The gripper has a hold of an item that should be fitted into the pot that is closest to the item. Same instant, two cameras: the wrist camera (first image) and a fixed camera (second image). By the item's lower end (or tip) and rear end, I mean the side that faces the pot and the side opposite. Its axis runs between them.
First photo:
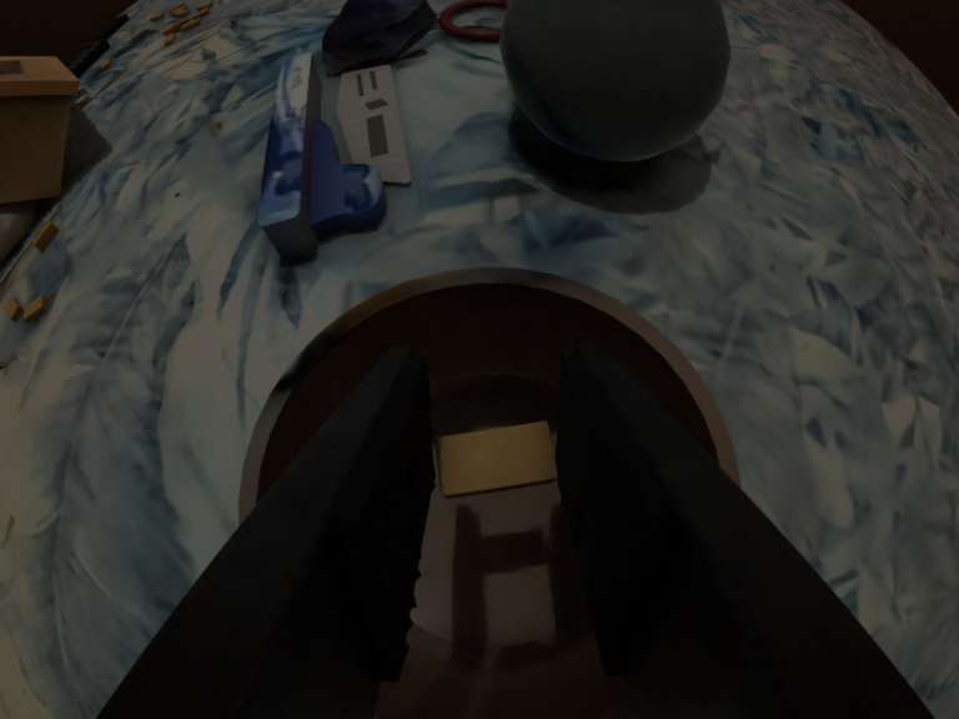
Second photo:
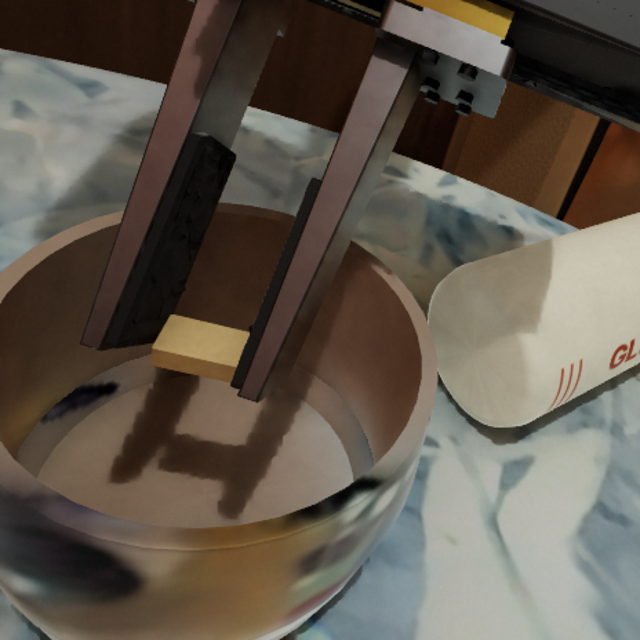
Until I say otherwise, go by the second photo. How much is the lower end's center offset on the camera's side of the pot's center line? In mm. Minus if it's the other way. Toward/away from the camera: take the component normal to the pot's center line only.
6.5
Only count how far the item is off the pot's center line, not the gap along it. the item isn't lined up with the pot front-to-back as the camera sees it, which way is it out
forward, toward the camera
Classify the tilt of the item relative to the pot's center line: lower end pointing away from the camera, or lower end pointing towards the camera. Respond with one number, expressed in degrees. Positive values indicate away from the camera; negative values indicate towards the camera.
0
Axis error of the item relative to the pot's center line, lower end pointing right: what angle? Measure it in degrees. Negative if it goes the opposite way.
1
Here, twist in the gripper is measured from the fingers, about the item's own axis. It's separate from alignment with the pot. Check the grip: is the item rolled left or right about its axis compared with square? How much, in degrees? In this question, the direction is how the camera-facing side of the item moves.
right, 8°
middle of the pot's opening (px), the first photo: (489, 504)
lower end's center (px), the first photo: (495, 463)
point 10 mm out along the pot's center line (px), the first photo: (489, 500)
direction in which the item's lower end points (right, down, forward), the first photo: [0.02, 0.38, 0.92]
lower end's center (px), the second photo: (207, 358)
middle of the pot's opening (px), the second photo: (228, 339)
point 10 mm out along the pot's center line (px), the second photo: (232, 309)
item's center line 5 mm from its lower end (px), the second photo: (209, 343)
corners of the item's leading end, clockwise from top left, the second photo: (169, 331), (260, 351), (246, 386), (150, 365)
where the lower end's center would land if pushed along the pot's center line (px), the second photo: (207, 360)
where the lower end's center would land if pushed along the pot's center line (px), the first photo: (495, 464)
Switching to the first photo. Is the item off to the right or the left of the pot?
It's off to the right.
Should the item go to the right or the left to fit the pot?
It should go to the left.
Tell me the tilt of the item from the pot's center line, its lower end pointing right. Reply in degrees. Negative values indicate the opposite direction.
0
